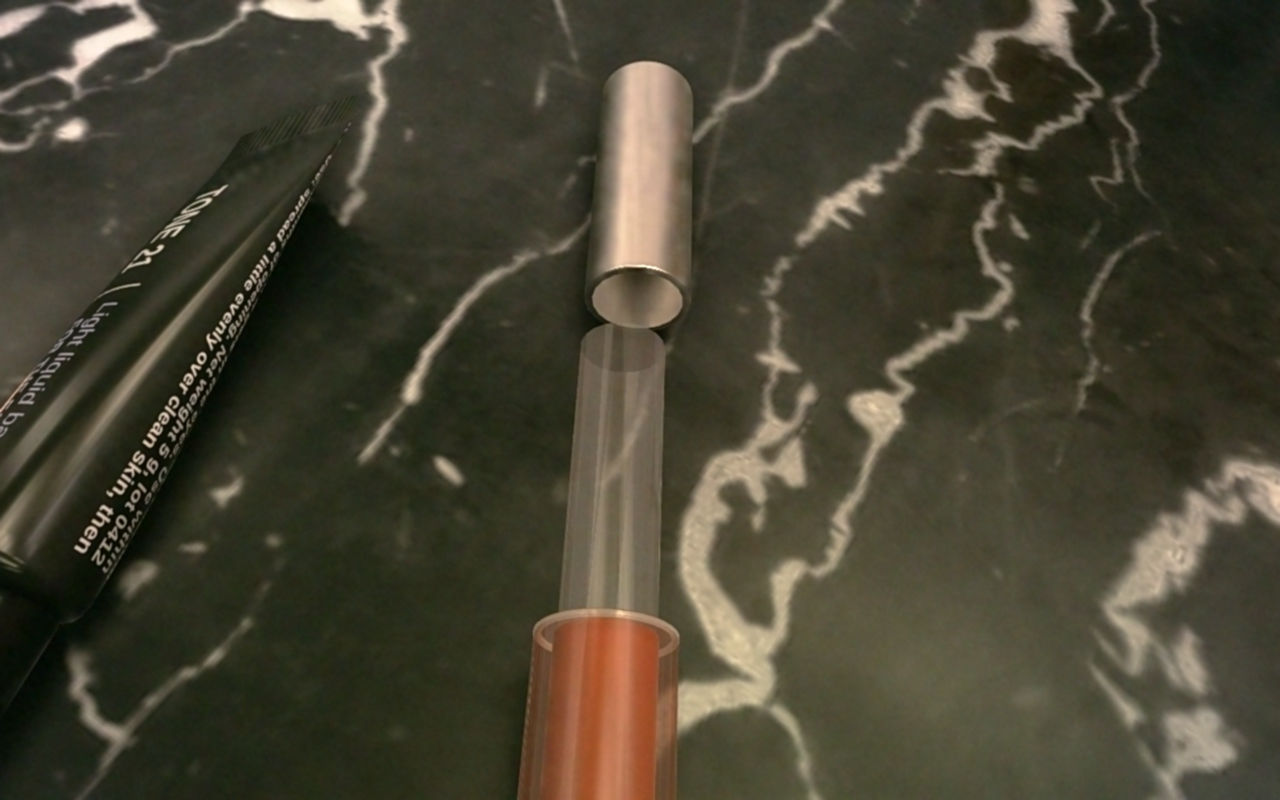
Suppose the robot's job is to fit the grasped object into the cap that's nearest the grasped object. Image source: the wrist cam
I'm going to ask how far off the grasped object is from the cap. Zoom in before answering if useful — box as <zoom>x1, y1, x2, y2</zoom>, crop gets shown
<zoom>400, 140, 900, 640</zoom>
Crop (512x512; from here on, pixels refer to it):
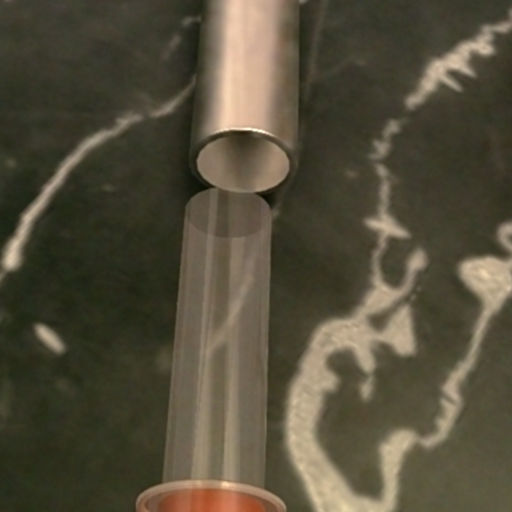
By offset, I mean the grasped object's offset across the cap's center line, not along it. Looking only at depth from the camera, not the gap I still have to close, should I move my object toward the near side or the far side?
Toward the far side.
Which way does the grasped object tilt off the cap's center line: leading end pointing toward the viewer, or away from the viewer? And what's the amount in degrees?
away, 0.9°
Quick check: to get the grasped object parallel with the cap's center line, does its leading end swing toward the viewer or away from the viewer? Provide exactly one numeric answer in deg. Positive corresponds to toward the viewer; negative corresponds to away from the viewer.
0.9
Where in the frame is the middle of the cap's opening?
(243, 165)
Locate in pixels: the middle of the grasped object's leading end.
(228, 213)
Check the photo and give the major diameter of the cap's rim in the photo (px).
92 px
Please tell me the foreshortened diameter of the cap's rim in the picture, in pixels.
57 px
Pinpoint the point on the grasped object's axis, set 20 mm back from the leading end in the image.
(219, 359)
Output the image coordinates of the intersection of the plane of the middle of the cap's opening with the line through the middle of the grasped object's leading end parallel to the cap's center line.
(231, 154)
